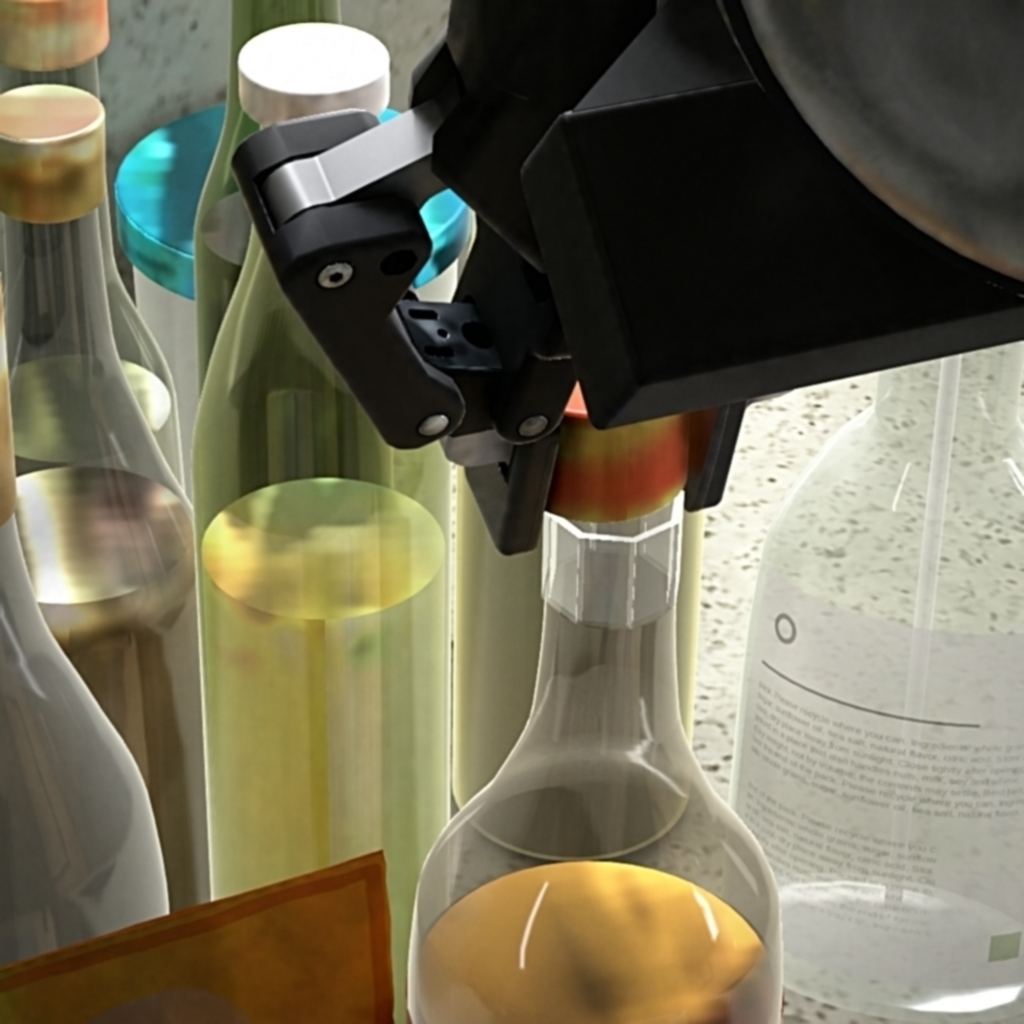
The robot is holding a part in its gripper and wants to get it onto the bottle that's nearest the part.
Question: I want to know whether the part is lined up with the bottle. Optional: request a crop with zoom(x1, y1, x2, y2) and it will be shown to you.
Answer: zoom(460, 340, 750, 630)
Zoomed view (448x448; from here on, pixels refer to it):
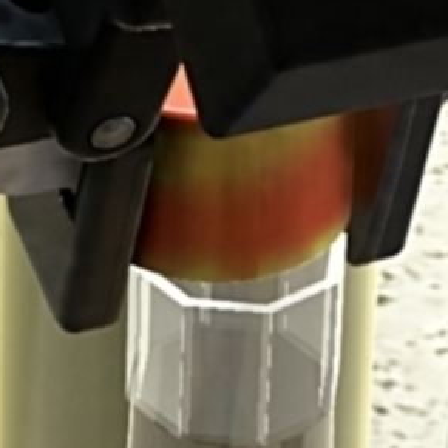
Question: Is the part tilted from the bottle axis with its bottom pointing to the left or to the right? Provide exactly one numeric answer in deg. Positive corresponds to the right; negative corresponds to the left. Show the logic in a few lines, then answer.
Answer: Bottom at x=216, y=211
10 mm back along its center line: x=216, y=137
If it were straight, that would be at x=219, y=137
The difference has a component of 2.7 px to the left
At about 8.87 px/mm, that's 2.7 / 8.87 = 0.3 mm
Its top leans asin(0.3 / 10) = 2° that way, so its bottom points to the right
So: 2
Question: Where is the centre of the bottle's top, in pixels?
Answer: x=238, y=249
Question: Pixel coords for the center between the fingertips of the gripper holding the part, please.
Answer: x=201, y=237
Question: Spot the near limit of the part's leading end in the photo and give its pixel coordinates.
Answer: x=213, y=287
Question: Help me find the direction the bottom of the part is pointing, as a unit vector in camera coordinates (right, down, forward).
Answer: [0.01, 0.83, 0.56]
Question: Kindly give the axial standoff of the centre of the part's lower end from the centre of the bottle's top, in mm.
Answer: 4.8
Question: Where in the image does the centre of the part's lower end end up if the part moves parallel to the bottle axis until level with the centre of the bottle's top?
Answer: x=215, y=245
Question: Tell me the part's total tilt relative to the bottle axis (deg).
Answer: 2
